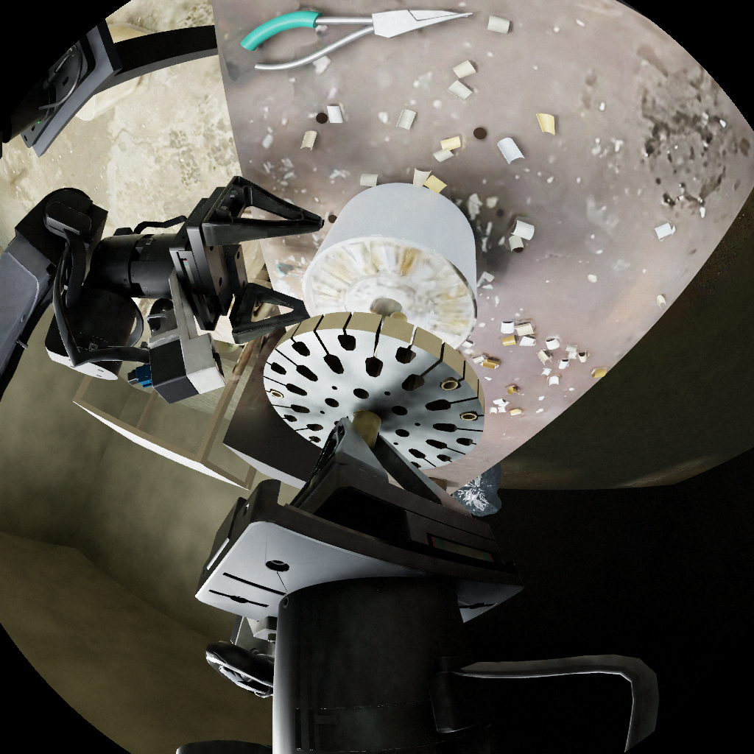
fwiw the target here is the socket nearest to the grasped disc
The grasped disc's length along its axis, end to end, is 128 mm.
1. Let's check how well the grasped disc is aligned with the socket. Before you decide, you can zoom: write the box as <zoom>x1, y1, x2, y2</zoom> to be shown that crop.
<zoom>360, 290, 460, 390</zoom>
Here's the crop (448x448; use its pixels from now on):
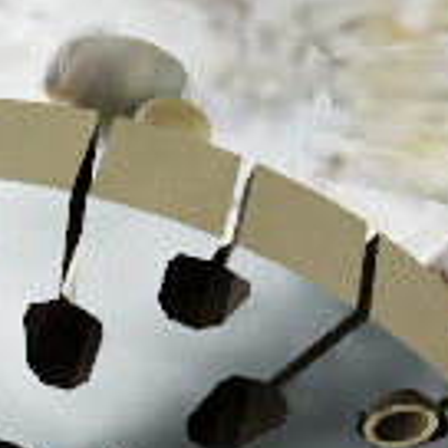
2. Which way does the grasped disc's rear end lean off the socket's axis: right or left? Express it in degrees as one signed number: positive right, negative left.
-3
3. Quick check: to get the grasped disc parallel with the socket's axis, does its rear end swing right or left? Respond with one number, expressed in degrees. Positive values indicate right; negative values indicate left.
3
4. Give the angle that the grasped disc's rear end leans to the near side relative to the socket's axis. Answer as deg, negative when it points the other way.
10
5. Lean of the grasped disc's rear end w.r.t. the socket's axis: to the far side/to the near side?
near side
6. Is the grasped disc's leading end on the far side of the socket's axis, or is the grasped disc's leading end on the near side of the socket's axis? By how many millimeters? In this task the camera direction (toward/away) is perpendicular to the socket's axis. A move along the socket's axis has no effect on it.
far side, 1.9 mm
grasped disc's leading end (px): (173, 127)
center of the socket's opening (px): (120, 90)
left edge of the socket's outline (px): (46, 73)
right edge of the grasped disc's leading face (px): (211, 138)
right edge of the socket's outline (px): (194, 108)
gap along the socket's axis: 3.6 mm
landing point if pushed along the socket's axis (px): (176, 112)
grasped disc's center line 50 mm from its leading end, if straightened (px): (117, 381)
